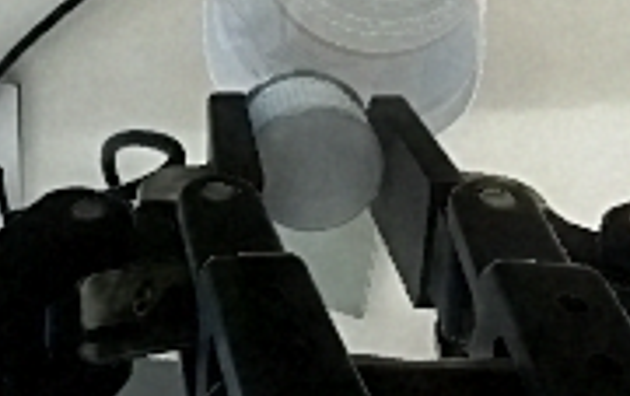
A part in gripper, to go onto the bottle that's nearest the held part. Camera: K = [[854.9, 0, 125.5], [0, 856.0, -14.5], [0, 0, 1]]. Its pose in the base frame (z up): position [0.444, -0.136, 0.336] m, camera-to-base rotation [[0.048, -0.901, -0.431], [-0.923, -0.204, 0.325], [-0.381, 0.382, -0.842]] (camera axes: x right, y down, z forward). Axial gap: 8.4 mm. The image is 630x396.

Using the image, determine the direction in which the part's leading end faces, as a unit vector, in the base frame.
[-0.19, 0.33, -0.93]
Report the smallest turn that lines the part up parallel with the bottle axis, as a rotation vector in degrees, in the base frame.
[-19, -11, 0]
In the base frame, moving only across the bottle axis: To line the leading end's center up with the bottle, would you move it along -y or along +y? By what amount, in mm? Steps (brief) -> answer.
Move right ≈ -0.2 mm, along [-0.18, -0.98, 0.00]
Move farther from the camera ≈ 0.1 mm, along [-0.98, 0.18, 0.00]
y: -0.2 × -0.98 + 0.1 × 0.18 = 0.2 mm
Final answer: +y, 0.2 mm
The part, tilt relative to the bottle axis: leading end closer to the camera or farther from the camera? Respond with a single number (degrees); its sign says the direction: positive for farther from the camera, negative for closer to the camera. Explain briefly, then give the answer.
Leading end at (299, 133)
10 mm back along its center line: (308, 155)
If it were straight, that would be at (288, 161)
The difference has a component of 10.4 px closer to the camera
At about 4.33 px/mm, that's 10.4 / 4.33 = 2.4 mm
Its rear end leans asin(2.4 / 10) = 14° that way, so its leading end points farther from the camera
Final answer: 14
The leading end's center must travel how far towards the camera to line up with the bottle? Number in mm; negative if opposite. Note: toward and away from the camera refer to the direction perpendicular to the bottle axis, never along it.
-0.1
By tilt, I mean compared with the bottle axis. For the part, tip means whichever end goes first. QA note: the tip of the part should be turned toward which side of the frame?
Right
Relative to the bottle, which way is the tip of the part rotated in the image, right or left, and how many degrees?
Left, 17 degrees
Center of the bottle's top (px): (307, 111)
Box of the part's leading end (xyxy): [230, 67, 369, 196]
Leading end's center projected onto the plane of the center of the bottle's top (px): (308, 111)
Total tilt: 22 degrees
